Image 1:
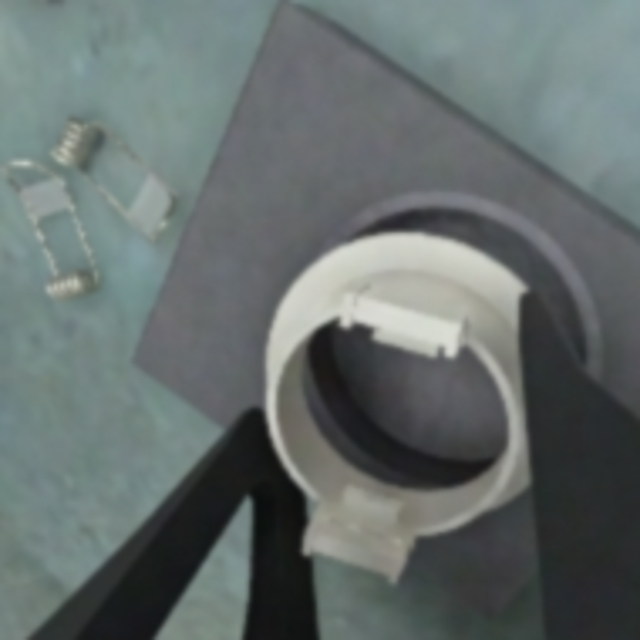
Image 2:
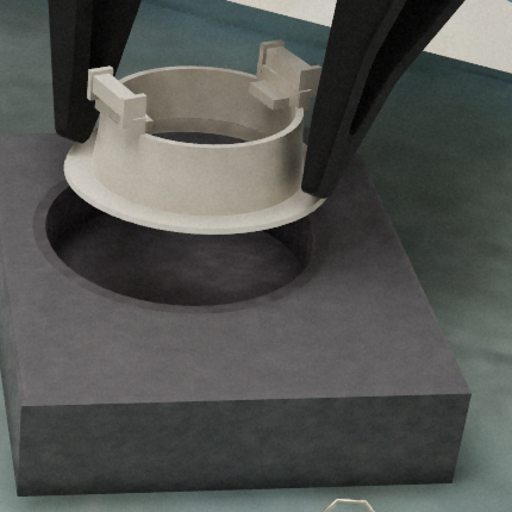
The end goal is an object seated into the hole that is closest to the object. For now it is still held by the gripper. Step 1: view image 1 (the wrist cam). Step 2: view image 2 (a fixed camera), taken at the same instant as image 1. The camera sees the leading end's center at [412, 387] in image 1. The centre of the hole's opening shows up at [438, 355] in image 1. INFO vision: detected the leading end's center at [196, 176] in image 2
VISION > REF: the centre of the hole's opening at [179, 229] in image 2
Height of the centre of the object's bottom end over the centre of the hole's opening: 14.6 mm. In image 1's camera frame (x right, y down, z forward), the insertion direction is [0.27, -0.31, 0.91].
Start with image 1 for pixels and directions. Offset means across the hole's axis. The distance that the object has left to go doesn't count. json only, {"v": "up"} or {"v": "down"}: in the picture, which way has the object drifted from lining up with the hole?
{"v": "down"}
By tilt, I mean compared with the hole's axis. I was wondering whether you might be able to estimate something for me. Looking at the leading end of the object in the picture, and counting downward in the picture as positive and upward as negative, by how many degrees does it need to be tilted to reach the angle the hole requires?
+2.7°
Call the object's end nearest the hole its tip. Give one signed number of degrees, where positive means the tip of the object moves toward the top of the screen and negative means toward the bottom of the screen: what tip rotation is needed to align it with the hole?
-2.7
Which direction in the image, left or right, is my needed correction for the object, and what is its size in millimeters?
Right, 1.4 mm
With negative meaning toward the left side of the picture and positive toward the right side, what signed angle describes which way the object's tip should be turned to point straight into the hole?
+3.9°
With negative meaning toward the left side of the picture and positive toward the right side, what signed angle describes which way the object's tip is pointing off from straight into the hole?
-3.9°
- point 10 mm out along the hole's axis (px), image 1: [425, 369]
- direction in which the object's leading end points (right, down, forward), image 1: [0.20, -0.36, 0.91]
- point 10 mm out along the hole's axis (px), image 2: [183, 193]
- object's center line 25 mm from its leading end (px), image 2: [204, 76]
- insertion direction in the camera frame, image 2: [-0.01, 0.81, 0.59]
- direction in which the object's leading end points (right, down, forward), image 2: [-0.01, 0.86, 0.52]
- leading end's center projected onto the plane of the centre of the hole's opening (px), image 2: [190, 229]
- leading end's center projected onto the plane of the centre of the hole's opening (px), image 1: [432, 365]
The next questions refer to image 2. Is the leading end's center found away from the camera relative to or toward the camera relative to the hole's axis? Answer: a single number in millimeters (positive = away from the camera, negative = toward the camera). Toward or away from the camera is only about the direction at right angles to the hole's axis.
0.6
